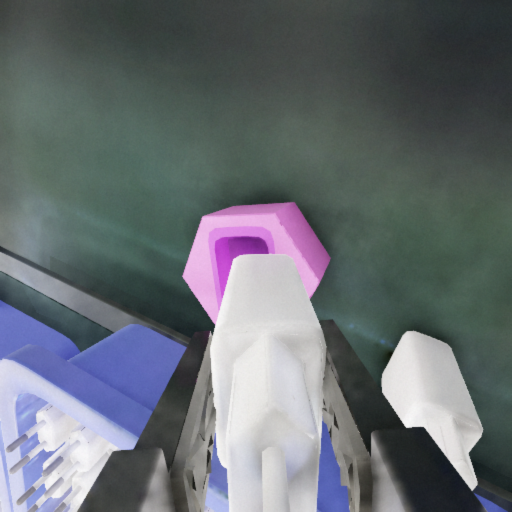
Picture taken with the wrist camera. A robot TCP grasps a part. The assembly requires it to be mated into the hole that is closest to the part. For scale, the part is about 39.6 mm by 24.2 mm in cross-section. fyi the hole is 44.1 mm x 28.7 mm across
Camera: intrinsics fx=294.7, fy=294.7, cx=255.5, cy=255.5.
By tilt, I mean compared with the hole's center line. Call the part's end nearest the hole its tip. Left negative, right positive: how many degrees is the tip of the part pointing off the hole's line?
-21°
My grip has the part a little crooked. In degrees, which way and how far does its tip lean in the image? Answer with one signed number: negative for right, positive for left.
21°
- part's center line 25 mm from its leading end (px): (265, 335)
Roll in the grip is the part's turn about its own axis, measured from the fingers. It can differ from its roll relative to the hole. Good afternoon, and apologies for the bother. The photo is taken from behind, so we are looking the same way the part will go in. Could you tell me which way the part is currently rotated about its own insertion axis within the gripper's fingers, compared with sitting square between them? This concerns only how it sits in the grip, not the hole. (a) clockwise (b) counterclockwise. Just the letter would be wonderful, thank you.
a
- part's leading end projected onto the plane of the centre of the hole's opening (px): (281, 278)
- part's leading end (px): (263, 301)
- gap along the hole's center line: 25.6 mm
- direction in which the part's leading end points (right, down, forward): [0.00, -0.28, 0.96]
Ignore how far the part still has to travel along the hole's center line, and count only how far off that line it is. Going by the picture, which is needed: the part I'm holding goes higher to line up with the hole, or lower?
lower
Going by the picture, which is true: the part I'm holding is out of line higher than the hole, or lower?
higher
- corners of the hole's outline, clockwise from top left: (212, 236), (267, 235), (275, 321), (224, 316)
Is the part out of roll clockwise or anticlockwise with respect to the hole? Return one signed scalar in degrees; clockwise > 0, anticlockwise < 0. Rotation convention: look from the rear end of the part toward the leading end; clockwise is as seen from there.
5
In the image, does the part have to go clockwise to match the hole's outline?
No.
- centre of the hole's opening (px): (244, 279)
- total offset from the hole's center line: 19.8 mm
